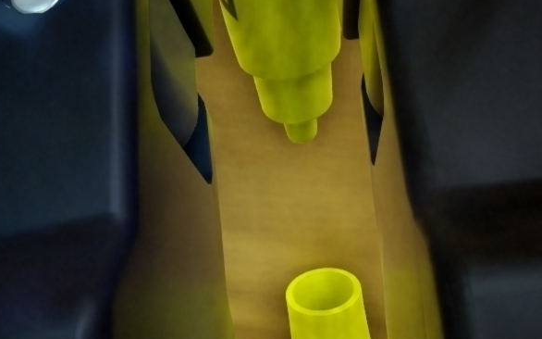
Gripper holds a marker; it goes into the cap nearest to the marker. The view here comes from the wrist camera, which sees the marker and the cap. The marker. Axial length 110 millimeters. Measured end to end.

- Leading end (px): [303, 142]
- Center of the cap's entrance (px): [322, 289]
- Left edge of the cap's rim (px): [292, 294]
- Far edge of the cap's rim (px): [320, 271]
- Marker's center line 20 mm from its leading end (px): [288, 45]
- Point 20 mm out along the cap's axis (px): [310, 207]
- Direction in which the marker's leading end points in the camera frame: [0.15, 0.70, 0.70]

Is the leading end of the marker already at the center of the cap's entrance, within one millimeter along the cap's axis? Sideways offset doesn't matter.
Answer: No
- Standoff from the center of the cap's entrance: 34.6 mm
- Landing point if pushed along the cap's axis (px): [326, 295]

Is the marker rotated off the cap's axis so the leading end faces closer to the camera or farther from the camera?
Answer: Farther

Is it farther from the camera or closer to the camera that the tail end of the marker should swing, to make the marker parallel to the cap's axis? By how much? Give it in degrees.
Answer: Farther, 19°

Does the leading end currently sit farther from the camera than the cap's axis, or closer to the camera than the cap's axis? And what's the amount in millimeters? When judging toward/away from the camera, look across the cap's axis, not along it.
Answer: Closer, 2.0 mm

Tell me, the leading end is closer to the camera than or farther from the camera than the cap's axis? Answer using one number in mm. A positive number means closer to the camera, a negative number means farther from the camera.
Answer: 2.0
